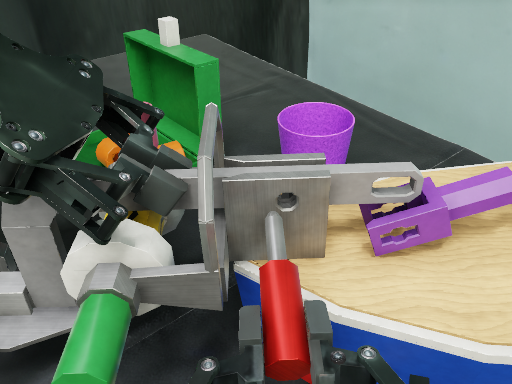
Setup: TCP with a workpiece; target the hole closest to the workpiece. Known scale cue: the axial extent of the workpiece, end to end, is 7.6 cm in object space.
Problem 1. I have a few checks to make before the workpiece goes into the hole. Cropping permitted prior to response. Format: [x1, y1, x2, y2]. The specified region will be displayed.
[210, 170, 310, 270]
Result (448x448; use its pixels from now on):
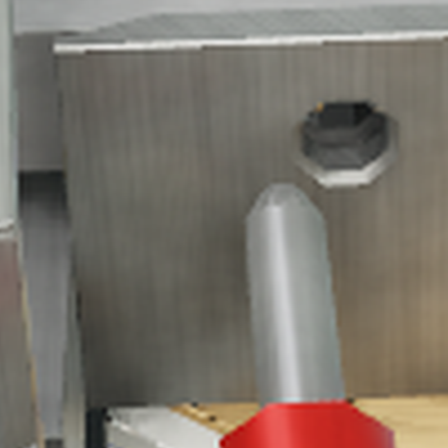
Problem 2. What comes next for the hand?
Swing the workpiece's rear end 8° toward the camera, pivoting on its leading end. Shift the workpiece 7 mm right and 3 mm toward the camera. Then push it straight in.
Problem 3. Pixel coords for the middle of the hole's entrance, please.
(346, 142)
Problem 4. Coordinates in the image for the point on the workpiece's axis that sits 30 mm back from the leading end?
(303, 425)
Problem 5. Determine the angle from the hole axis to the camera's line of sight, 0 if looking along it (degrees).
37°
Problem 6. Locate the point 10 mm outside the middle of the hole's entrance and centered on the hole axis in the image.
(353, 201)
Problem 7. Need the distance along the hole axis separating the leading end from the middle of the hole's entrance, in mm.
5 mm
